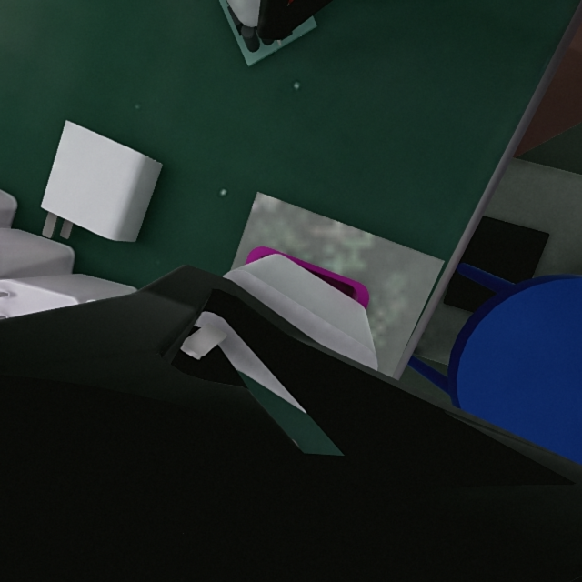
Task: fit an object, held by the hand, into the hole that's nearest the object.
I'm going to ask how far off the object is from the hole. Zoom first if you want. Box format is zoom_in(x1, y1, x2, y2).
zoom_in(190, 220, 410, 440)
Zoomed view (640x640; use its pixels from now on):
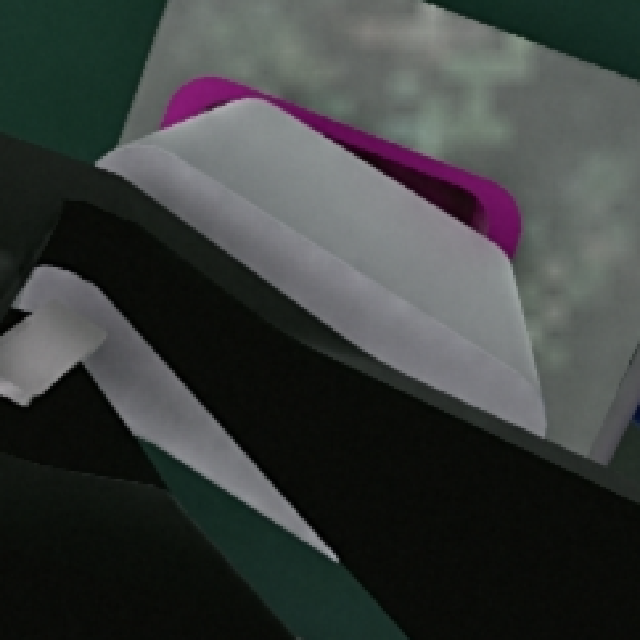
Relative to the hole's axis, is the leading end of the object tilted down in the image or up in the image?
up
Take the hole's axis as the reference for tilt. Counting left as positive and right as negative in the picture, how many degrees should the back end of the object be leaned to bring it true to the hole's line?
-1.5°
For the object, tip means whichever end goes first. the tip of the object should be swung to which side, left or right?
left
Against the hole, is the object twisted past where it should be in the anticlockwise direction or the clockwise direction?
clockwise
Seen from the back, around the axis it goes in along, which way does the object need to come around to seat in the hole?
Counterclockwise
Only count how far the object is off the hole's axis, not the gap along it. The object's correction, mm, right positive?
-4 mm
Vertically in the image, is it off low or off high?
Low
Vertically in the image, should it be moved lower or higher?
Higher
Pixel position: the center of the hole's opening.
[320, 223]
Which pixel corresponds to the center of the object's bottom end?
[335, 247]
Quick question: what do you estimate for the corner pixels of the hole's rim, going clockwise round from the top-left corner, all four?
[205, 88], [501, 202], [436, 358], [150, 242]
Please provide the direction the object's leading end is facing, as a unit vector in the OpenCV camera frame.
[0.16, -0.20, 0.97]
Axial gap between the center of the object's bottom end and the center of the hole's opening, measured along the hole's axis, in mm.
Can't tell exactly from nearly end-on: roughly 0 to 16 mm. A look from the side would settle it.
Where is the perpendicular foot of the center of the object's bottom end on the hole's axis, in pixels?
[310, 235]
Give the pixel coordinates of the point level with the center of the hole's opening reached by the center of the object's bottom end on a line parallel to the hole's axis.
[342, 234]
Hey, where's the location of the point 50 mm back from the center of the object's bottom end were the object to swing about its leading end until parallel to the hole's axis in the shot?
[286, 329]
